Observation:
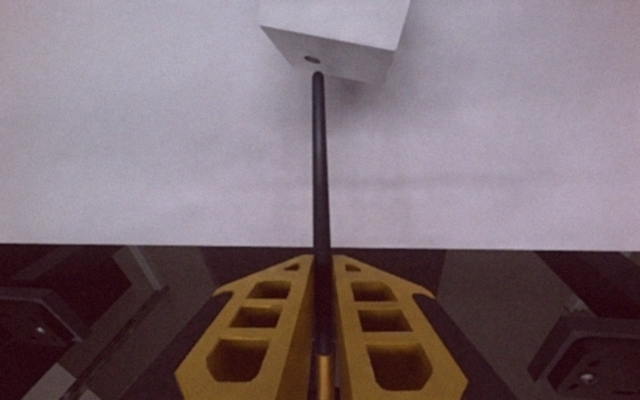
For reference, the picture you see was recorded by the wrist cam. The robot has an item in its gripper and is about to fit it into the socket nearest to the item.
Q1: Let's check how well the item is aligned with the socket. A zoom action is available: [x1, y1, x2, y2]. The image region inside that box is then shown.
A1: [250, 50, 370, 170]
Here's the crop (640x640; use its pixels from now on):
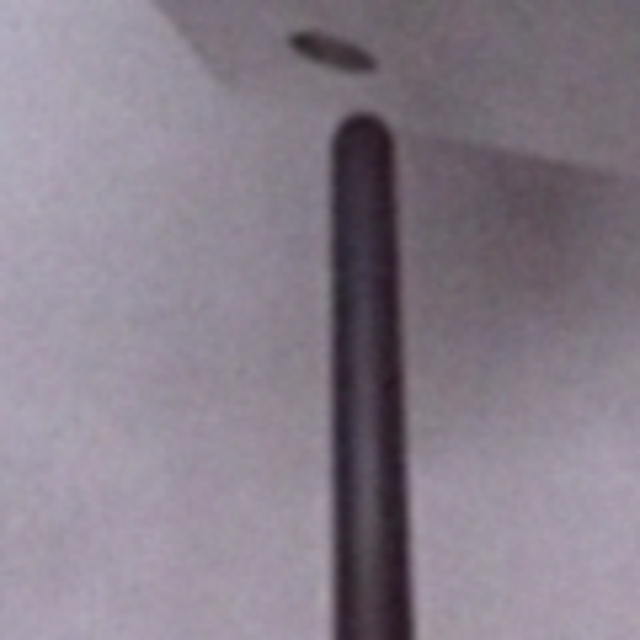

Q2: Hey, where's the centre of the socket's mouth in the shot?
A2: (333, 53)

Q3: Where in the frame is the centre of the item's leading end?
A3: (361, 115)

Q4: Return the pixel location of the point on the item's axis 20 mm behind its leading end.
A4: (369, 419)

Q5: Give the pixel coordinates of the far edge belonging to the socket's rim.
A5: (330, 68)

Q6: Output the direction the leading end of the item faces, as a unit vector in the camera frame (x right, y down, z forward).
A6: [-0.03, -0.99, -0.11]

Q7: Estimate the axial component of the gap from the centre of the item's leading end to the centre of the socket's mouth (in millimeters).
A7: 3

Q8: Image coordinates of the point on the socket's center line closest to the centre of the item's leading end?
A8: (322, 104)

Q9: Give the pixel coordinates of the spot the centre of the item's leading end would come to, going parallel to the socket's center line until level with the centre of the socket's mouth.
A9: (373, 65)

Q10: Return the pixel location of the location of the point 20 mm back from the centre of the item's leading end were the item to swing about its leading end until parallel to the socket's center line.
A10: (294, 414)

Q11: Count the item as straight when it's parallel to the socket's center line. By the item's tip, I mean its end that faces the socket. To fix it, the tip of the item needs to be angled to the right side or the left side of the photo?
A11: It needs to be angled to the right side.

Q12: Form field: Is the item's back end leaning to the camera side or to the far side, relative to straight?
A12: The back end leans 8° to the camera side.

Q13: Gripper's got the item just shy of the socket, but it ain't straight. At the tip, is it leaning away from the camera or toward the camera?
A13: Away
